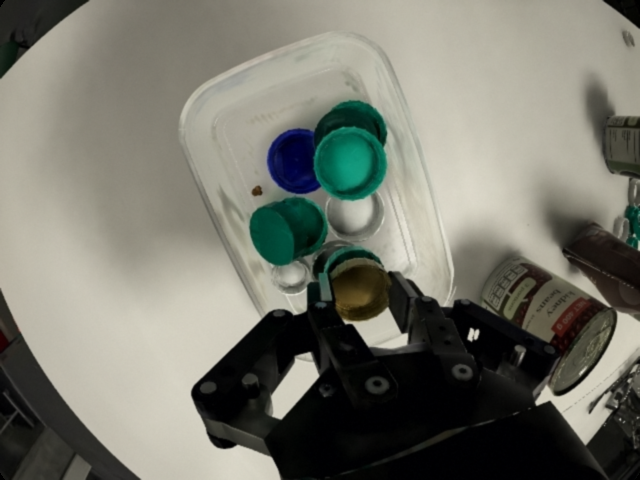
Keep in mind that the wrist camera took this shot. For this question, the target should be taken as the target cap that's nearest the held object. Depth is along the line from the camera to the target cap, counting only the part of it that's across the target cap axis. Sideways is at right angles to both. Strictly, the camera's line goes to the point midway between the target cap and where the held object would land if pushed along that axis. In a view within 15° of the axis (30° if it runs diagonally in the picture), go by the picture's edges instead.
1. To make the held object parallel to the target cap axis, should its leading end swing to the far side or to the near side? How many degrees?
far side, 4°
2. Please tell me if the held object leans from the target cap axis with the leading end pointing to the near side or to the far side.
near side
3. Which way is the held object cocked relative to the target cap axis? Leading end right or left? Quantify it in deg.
right, 2°
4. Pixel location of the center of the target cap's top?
[355, 279]
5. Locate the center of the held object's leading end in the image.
[357, 285]
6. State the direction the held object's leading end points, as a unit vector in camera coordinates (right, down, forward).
[-0.04, -0.37, 0.93]
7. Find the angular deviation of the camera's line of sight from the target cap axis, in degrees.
27°
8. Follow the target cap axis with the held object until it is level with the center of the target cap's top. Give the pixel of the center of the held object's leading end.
[355, 279]
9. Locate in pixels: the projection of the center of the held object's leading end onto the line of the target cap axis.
[357, 285]
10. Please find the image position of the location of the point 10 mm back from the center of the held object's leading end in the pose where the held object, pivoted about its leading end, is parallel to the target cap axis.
[360, 293]
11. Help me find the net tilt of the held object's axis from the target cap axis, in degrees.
5°
